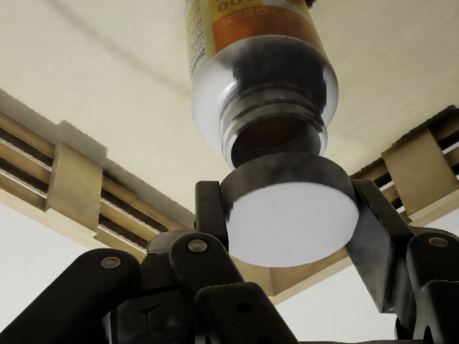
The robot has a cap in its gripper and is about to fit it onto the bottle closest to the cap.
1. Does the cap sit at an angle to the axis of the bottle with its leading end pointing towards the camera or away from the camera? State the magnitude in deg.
Towards, 3.1°

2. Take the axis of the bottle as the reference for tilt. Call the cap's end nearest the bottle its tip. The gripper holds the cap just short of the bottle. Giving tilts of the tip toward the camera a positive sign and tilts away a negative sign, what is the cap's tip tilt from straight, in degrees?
+3.1°

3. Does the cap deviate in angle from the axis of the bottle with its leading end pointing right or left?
Right

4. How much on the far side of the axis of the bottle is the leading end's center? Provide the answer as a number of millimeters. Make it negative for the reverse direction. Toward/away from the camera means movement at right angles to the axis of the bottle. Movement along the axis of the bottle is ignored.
-11.7

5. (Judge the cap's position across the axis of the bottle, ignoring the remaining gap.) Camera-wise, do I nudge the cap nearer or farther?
farther

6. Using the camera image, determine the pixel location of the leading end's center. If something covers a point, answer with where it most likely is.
(282, 199)

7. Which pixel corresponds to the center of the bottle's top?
(275, 151)

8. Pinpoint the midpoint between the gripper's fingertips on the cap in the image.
(281, 207)

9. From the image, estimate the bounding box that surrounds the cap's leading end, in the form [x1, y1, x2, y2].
[214, 151, 352, 239]

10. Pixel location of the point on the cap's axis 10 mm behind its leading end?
(287, 226)

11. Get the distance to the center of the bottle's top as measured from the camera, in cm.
20.2 cm

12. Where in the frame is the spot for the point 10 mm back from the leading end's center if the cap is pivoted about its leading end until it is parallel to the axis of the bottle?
(288, 225)

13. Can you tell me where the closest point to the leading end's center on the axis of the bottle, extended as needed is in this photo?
(292, 223)

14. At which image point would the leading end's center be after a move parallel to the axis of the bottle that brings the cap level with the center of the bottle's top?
(266, 128)
